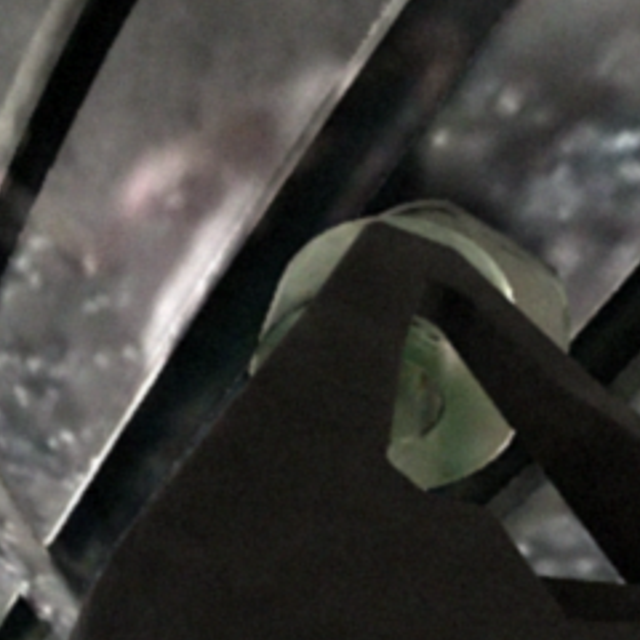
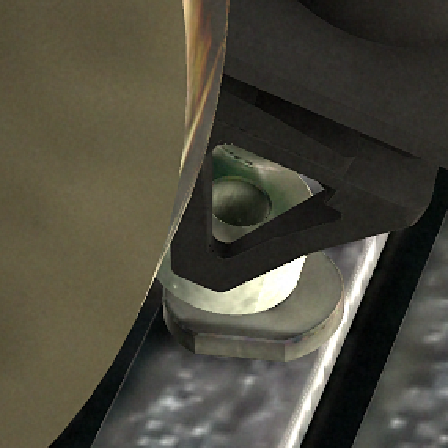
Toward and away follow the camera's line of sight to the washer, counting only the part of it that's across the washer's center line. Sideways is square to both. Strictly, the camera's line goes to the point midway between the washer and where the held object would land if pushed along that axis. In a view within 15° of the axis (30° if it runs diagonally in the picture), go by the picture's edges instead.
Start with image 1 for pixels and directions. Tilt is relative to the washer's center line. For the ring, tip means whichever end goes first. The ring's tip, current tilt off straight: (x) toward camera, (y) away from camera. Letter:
x
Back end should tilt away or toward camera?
toward
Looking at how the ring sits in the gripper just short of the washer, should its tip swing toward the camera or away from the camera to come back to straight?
Its tip should swing 8° away from the camera.
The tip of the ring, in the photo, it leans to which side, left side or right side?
left
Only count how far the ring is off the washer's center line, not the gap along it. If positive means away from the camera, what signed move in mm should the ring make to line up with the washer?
+2 mm
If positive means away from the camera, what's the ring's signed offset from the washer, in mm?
-2 mm
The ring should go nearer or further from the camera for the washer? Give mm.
Further, 2 mm.
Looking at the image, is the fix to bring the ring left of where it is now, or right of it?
The fix is to bring it right.
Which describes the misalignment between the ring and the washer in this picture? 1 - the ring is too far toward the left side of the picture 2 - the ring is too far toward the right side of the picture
1
